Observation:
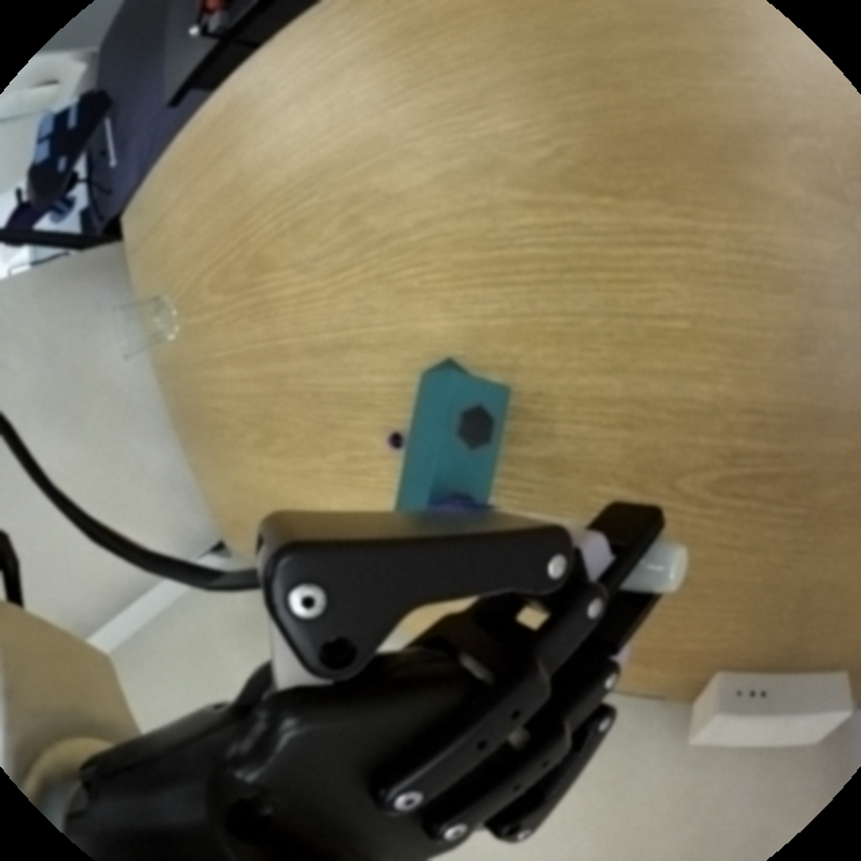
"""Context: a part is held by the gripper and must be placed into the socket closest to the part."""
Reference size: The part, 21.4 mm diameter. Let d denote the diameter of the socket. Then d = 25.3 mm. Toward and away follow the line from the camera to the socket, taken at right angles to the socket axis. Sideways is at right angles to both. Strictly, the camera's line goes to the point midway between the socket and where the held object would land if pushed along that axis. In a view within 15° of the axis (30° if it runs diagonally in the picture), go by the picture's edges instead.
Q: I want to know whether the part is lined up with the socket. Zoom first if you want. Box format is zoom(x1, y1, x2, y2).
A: zoom(360, 430, 510, 580)
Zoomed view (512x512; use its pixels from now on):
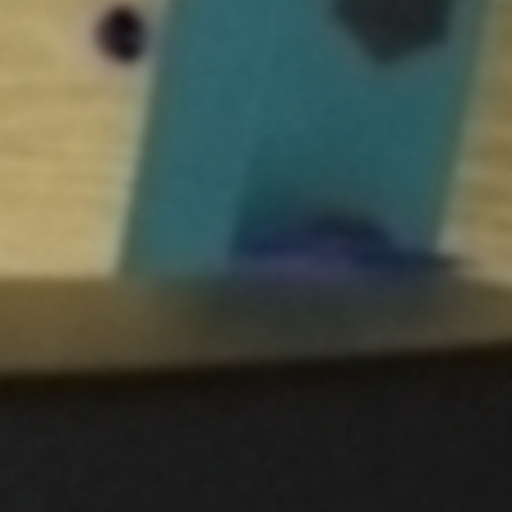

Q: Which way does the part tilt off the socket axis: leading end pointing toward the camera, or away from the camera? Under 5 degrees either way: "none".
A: none

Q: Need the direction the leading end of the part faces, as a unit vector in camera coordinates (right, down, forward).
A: [-0.54, 0.04, 0.84]

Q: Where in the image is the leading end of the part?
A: (261, 288)

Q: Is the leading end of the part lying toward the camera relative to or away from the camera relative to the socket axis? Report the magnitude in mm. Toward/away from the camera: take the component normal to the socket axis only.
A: toward, 13.4 mm

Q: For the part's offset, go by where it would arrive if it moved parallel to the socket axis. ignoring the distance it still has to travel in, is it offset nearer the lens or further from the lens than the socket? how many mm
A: nearer the lens, 13.4 mm

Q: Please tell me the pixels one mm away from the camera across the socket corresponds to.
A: 5.1

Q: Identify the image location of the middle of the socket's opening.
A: (335, 289)

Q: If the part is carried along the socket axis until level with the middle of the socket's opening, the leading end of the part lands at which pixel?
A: (256, 285)

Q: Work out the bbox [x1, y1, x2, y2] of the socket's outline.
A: [266, 214, 401, 362]

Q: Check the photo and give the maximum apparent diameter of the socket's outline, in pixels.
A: 156 px

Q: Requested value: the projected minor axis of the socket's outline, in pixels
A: 127 px
